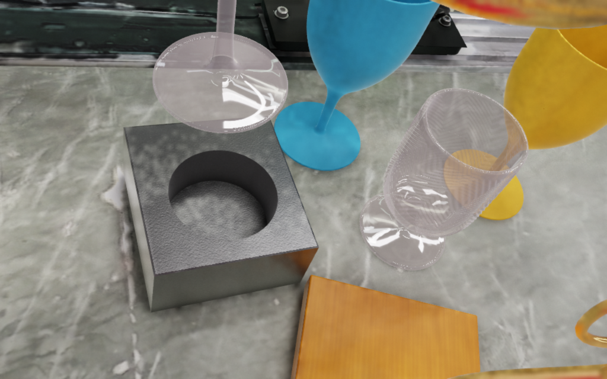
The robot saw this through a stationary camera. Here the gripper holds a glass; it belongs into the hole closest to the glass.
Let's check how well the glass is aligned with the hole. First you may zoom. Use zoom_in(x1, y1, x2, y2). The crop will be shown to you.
zoom_in(0, 0, 340, 340)
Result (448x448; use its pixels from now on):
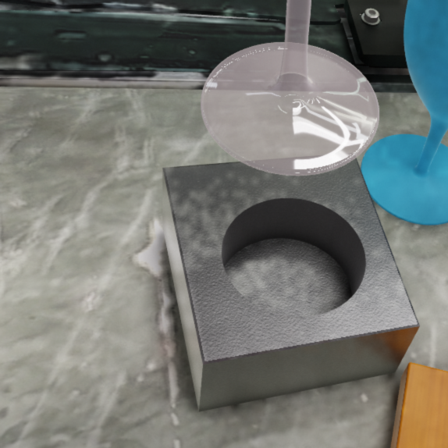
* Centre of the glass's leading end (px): [291, 108]
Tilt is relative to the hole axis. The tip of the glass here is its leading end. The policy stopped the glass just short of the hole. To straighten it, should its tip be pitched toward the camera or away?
Its tip should be pitched toward the camera.
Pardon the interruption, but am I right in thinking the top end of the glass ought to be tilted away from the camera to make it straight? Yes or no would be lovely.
Yes
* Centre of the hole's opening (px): [295, 254]
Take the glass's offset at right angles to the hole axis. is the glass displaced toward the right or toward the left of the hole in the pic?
toward the left
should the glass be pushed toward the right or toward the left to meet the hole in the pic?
toward the right
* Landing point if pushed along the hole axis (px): [266, 245]
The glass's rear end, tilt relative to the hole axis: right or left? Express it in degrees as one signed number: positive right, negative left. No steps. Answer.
-4
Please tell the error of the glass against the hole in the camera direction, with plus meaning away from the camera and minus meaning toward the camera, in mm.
+1.8 mm
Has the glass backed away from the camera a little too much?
Yes
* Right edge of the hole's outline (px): [365, 268]
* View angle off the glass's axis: 44 degrees
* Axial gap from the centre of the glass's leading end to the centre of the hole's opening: 91.6 mm
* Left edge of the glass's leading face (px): [203, 92]
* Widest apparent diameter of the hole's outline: 145 px
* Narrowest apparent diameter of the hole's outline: 116 px
